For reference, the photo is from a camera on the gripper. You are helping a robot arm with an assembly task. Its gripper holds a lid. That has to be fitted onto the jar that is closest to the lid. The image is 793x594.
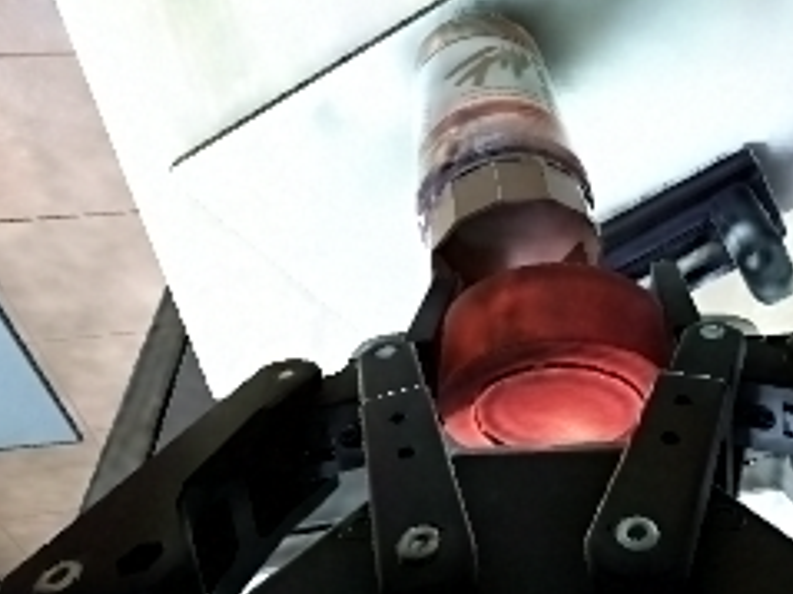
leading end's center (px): (555,337)
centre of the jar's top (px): (517,266)
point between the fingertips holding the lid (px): (556,297)
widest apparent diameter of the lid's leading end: 226 px
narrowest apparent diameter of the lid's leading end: 137 px
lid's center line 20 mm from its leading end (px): (557,413)
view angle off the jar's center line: 46 degrees
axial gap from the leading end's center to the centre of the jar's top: 23.6 mm
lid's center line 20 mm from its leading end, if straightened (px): (572,409)
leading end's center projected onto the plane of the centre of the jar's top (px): (538,269)

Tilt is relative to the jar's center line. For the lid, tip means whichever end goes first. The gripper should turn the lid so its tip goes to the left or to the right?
So the tip goes to the left.

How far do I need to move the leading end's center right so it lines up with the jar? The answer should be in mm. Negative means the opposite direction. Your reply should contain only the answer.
-5.3

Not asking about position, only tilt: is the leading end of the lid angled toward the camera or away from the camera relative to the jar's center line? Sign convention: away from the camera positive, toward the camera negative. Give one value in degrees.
-2
